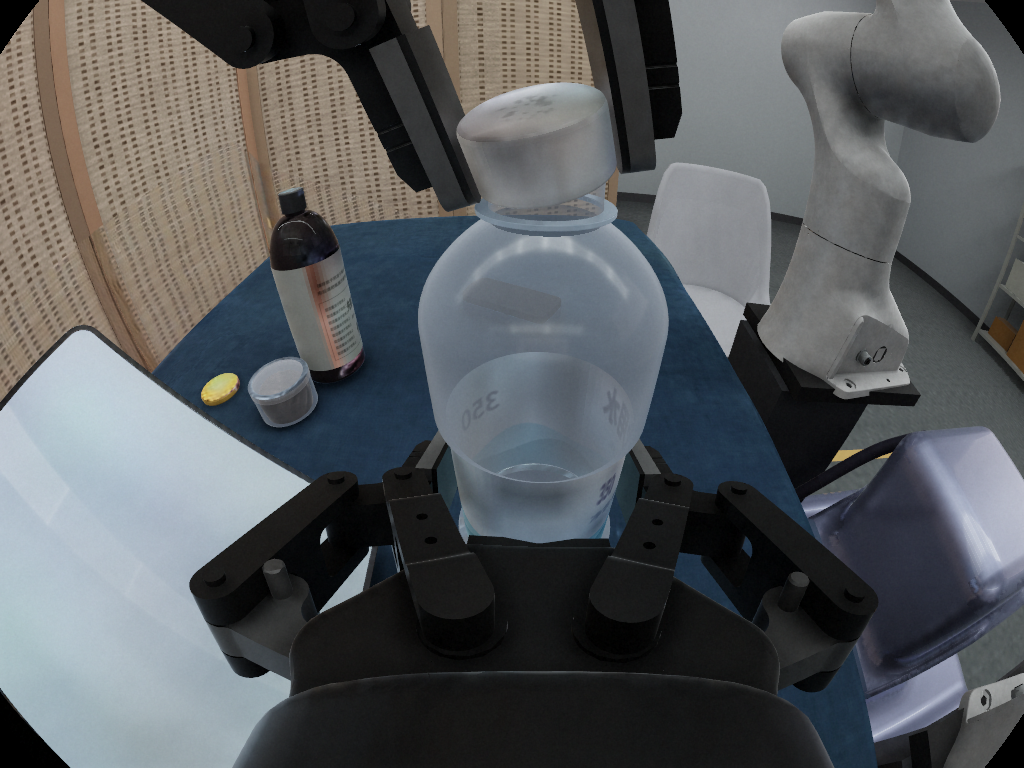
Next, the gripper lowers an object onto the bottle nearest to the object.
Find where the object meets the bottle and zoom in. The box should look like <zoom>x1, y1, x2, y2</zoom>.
<zoom>380, 30, 670, 320</zoom>
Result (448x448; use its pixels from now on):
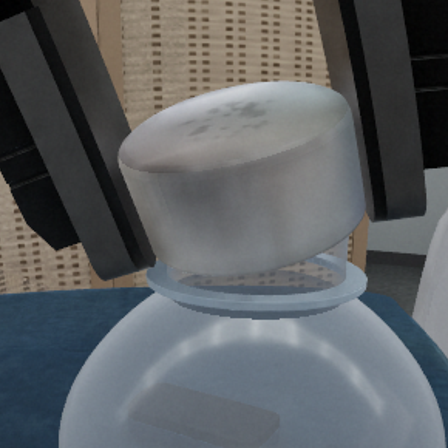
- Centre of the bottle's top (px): (256, 268)
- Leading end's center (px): (256, 215)
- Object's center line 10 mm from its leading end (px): (239, 151)
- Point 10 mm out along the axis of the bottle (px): (257, 200)
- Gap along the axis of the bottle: 7.8 mm
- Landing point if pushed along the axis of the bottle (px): (255, 268)
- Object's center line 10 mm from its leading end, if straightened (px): (257, 144)

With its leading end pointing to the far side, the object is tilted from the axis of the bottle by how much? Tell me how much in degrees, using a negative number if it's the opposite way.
19

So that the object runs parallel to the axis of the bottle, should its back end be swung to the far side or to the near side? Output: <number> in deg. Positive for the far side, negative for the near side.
19

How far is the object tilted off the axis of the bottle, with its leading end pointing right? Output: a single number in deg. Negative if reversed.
13

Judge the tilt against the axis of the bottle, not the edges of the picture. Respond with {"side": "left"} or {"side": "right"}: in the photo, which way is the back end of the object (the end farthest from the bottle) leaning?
{"side": "left"}
